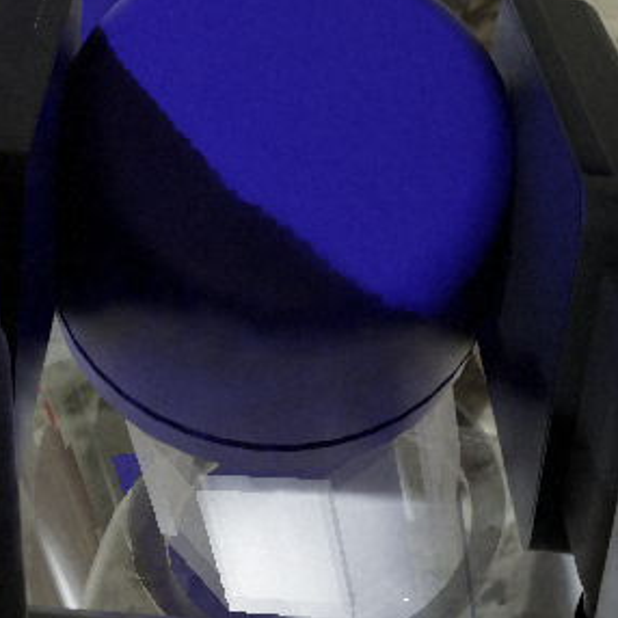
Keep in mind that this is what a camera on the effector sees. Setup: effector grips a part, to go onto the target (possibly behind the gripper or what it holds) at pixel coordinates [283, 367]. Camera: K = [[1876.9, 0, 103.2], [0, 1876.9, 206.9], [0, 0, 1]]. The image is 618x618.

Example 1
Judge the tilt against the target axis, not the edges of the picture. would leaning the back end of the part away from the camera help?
yes
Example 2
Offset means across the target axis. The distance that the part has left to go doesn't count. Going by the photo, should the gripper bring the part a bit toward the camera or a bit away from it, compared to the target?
A bit away from the camera, 2.9 mm.
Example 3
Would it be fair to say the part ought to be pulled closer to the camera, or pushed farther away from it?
pushed
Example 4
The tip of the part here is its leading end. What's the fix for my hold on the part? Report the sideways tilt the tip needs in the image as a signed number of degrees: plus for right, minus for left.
10°
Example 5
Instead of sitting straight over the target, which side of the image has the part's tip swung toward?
Left
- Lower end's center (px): (266, 271)
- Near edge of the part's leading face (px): (298, 470)
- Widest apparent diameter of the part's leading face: 434 px
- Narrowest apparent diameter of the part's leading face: 375 px
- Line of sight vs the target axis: 41°
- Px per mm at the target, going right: 13.0
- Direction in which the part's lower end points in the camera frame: [0.01, 0.52, 0.85]
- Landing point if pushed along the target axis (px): (293, 395)
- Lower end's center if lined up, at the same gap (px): (256, 243)
